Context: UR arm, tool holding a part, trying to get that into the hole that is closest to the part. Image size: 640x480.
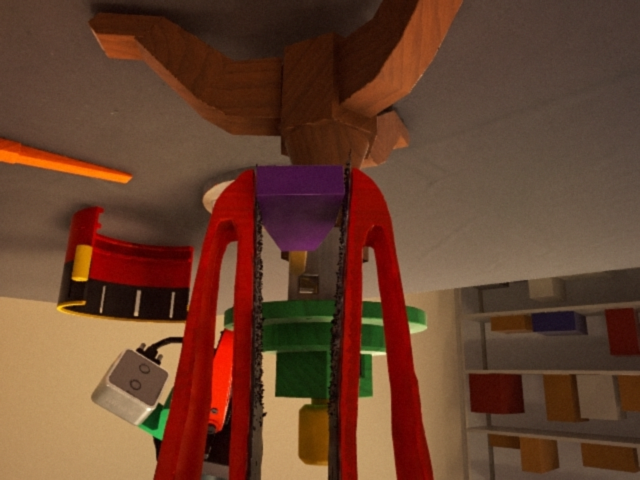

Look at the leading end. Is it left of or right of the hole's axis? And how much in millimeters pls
4 mm left
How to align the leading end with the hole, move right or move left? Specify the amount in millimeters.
4 mm right
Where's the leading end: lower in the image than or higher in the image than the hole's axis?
Higher
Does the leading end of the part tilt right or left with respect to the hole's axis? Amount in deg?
1° right
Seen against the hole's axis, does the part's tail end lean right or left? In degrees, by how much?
1° left
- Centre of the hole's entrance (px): (308, 284)
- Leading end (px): (296, 268)
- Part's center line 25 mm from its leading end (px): (297, 249)
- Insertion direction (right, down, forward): [-0.07, 0.27, 0.96]
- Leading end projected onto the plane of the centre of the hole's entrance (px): (296, 269)
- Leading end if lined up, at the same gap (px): (308, 283)
